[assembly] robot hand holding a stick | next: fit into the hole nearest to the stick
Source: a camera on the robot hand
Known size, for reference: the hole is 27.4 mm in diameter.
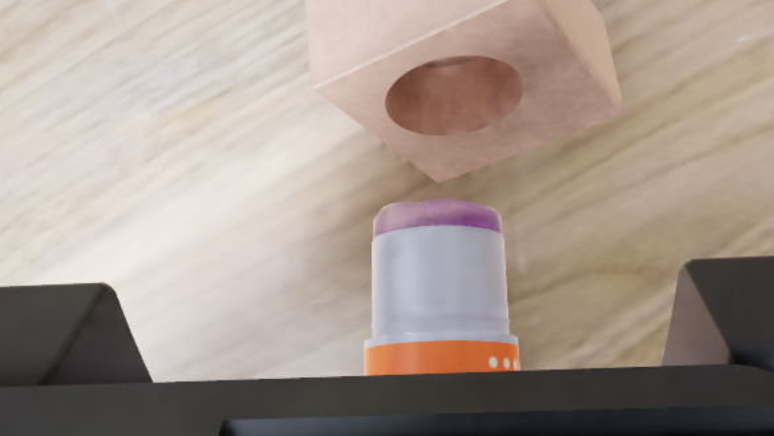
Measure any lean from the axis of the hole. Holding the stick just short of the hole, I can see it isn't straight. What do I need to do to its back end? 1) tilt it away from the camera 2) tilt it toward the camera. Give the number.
2
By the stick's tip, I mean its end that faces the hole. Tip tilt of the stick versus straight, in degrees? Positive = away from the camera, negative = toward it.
-12°
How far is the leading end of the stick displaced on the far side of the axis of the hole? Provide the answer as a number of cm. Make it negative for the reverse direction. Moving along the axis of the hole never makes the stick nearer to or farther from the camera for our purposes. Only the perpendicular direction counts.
-0.1
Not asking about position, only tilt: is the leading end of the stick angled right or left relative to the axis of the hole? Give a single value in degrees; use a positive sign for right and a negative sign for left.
5
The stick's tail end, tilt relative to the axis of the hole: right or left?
Left
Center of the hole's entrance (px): [454, 98]
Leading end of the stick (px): [436, 210]
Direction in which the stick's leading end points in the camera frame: [-0.02, -0.98, 0.22]
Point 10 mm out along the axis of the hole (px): [460, 141]
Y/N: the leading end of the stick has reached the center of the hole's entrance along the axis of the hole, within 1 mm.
No
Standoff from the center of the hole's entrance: 2.4 cm
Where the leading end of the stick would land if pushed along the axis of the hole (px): [422, 100]
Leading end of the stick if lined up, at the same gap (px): [469, 208]
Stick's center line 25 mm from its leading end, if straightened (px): [451, 338]
